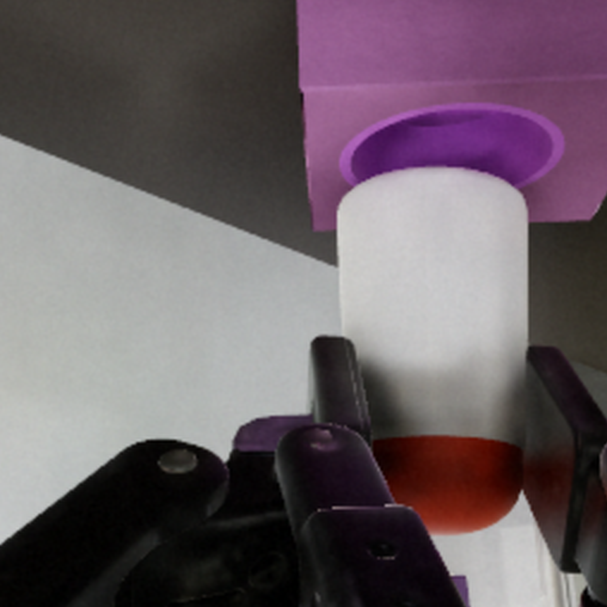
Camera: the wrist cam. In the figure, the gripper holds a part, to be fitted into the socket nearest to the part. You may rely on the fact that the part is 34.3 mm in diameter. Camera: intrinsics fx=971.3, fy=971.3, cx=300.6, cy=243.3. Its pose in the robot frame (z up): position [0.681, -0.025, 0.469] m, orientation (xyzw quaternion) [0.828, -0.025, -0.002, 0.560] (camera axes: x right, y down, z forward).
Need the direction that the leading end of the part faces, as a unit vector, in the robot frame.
[0.05, 0.00, -1.00]

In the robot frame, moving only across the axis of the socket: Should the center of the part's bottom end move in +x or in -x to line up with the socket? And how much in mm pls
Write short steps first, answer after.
Move right ≈ 4.2 mm, along [0.99, 0.13, 0.00]
Move away from the camera ≈ -10.4 mm, along [0.13, -0.99, 0.00]
x: 4.2 × 0.99 + -10.4 × 0.13 = 2.8 mm
Final answer: 2.8 mm +x

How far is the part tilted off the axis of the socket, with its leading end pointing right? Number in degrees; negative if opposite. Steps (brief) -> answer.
Leading end at (430, 203)
50 mm back along its center line: (436, 479)
If it were straight, that would be at (453, 479)
The difference has a component of 16.2 px left
At about 6.11 px/mm, that's 16.2 / 6.11 = 2.7 mm
Its tail end leans asin(2.7 / 50) = 3° that way, so its leading end points right
Final answer: 3

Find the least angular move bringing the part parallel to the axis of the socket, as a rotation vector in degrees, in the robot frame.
[0, 3, 0]

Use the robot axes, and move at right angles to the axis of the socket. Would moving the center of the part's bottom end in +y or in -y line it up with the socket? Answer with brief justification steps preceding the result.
Move right ≈ 4.2 mm, along [0.99, 0.13, 0.00]
Move away from the camera ≈ -10.4 mm, along [0.13, -0.99, 0.00]
y: 4.2 × 0.13 + -10.4 × -0.99 = 10.8 mm
Final answer: +y

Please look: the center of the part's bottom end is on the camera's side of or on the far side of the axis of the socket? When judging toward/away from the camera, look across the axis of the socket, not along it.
Far side

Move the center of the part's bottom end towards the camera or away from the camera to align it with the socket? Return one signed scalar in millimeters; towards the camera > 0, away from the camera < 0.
10.4

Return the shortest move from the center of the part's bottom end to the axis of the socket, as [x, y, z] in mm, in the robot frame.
[2.9, 10.8, 0.0]
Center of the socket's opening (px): (450, 159)
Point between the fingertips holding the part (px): (430, 391)
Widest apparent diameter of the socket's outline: 204 px
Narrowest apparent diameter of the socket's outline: 89 px
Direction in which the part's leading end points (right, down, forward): [0.03, -0.93, 0.37]
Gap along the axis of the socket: 3.5 mm
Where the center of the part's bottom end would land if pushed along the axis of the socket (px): (429, 186)
